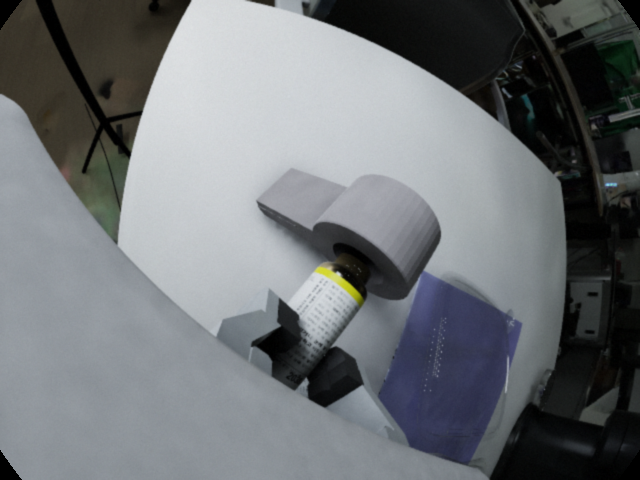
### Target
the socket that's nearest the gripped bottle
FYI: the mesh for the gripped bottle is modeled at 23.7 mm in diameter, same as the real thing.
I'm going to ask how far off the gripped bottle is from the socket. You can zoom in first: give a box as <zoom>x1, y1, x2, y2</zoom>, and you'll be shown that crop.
<zoom>250, 170, 490, 410</zoom>
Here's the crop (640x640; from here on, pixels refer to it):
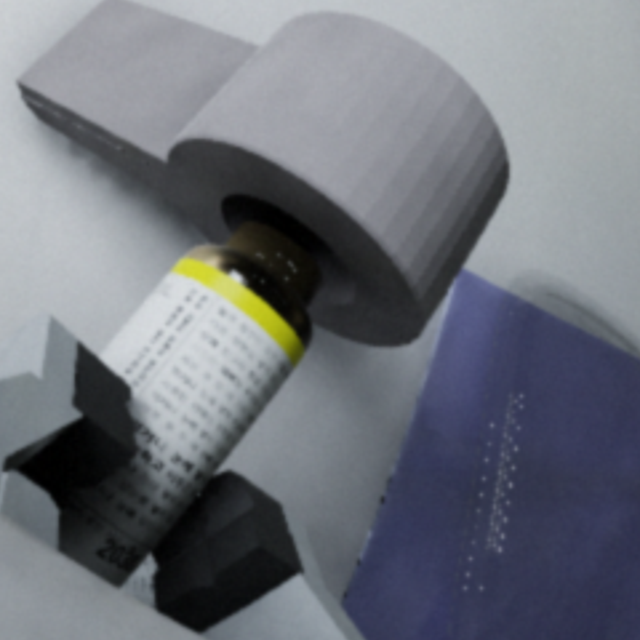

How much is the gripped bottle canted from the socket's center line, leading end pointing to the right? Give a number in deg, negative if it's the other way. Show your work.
Leading end at [281, 256]
50 mm back along its center line: [73, 514]
If it were straight, that would be at [70, 513]
The difference has a component of 2.9 px to the right
At about 7.03 px/mm, that's 2.9 / 7.03 = 0.4 mm
Its back end leans asin(0.4 / 50) = 0° that way
Answer: 0

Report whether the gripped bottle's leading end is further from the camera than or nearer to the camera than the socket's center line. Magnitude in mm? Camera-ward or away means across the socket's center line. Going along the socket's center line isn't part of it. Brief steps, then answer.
Leading end at [281, 256], socket at [286, 251]
Gap along the axis ≈ 3.0 mm
Pushed straight in, it lands at [292, 242]
Its miss has a component of 11.7 px nearer to the camera
Scale that way ≈ 2.27 px/mm
Offset = 11.7 / 2.27 = 5.2 mm
Answer: 5.2 mm nearer

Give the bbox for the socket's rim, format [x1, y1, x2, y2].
[220, 194, 355, 304]

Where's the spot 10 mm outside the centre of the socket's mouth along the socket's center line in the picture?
[249, 298]

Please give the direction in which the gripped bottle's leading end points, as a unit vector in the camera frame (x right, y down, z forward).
[0.62, -0.72, 0.33]

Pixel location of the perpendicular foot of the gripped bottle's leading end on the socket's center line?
[275, 265]
